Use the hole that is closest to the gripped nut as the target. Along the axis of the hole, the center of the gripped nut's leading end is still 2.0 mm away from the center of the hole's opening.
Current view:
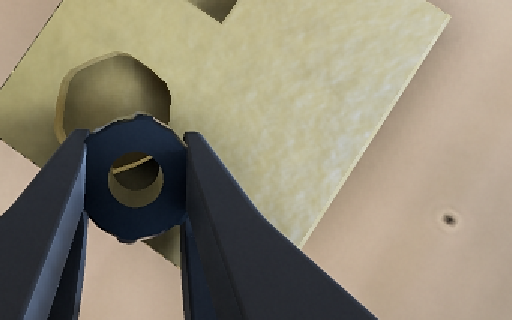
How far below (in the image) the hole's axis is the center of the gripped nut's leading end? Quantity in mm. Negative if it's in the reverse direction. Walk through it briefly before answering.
Leading end at (135, 166), hole at (112, 112)
Gap along the axis ≈ 2.0 mm
Pushed straight in, it lands at (136, 164)
Its miss has a component of 52.5 px toward the bottom of the picture
Scale that way ≈ 5.08 px/mm
Offset = 52.5 / 5.08 = 10.3 mm
=> 10.3

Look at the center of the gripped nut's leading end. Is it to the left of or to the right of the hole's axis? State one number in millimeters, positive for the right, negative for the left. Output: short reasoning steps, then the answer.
Leading end at (135, 166), hole at (112, 112)
Gap along the axis ≈ 2.0 mm
Pushed straight in, it lands at (136, 164)
Its miss has a component of 24.2 px to the right
Scale that way ≈ 4.99 px/mm
Offset = 24.2 / 4.99 = 4.8 mm
=> 4.8

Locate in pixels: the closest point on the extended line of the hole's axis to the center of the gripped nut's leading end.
(111, 112)
